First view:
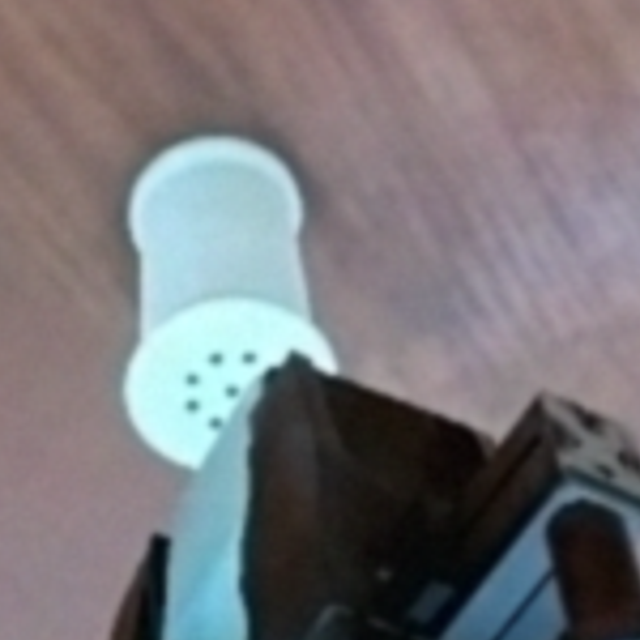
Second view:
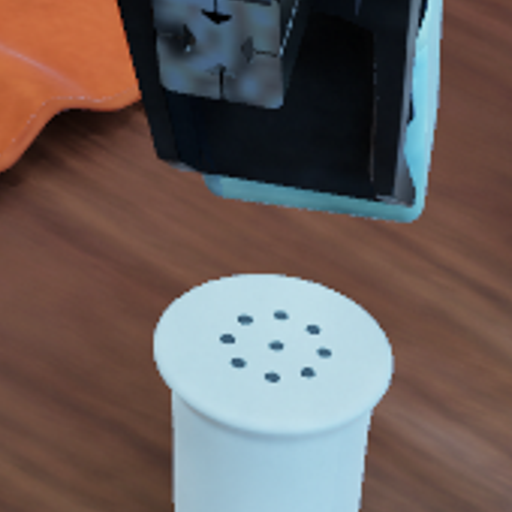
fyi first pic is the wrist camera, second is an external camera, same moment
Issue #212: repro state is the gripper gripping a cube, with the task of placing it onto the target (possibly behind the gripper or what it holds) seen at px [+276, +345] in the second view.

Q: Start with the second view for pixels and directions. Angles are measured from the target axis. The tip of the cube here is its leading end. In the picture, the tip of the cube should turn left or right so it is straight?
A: left

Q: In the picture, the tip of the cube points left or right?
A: right

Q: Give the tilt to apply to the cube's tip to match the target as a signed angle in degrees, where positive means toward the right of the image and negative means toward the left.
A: -4°

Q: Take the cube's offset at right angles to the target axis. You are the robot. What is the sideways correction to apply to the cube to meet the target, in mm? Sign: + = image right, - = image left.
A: -4.4 mm

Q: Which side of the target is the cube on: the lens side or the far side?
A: the far side
